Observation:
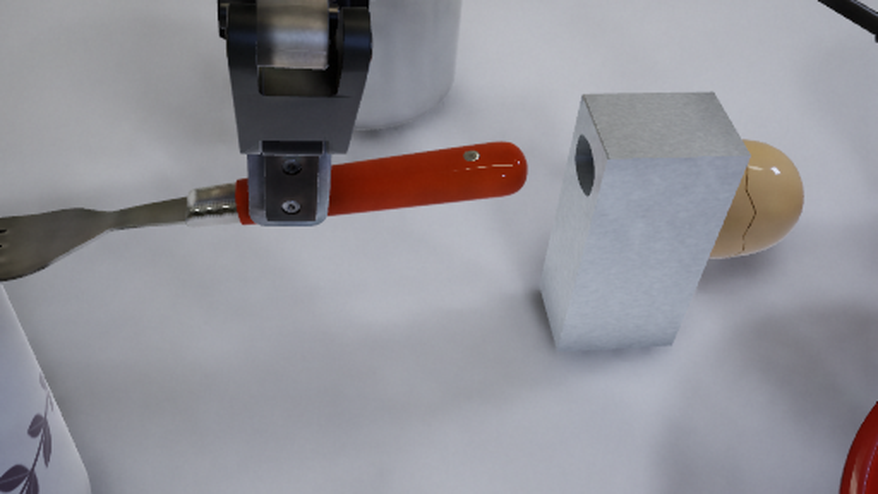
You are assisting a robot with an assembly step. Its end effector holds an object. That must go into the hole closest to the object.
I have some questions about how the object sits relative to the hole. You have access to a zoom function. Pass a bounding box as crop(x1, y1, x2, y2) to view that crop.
crop(340, 0, 710, 370)
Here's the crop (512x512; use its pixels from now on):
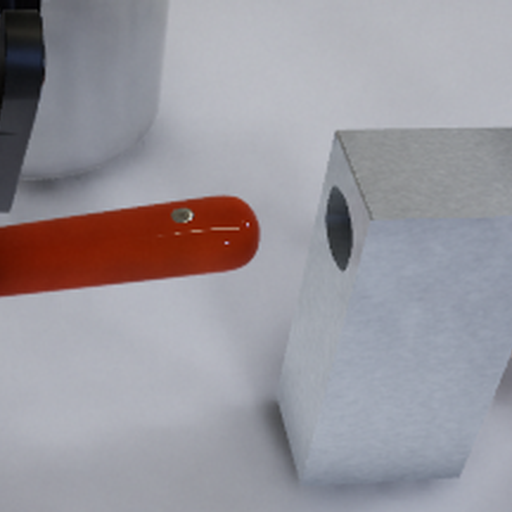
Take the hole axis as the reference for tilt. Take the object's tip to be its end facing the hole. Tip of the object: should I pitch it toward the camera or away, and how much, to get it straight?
Away, 4°
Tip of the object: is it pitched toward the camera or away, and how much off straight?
Toward, 4°
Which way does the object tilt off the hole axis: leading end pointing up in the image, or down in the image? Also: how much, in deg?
up, 6°
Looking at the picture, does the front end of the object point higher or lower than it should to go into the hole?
higher
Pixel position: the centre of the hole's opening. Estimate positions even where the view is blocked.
(338, 228)
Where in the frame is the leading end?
(259, 228)
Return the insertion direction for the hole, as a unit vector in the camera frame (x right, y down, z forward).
[0.99, -0.04, 0.13]
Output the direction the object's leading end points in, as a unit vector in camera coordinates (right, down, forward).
[0.99, -0.14, 0.05]
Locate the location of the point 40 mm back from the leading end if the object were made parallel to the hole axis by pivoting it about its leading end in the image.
(75, 233)
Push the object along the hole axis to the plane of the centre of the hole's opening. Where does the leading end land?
(337, 226)
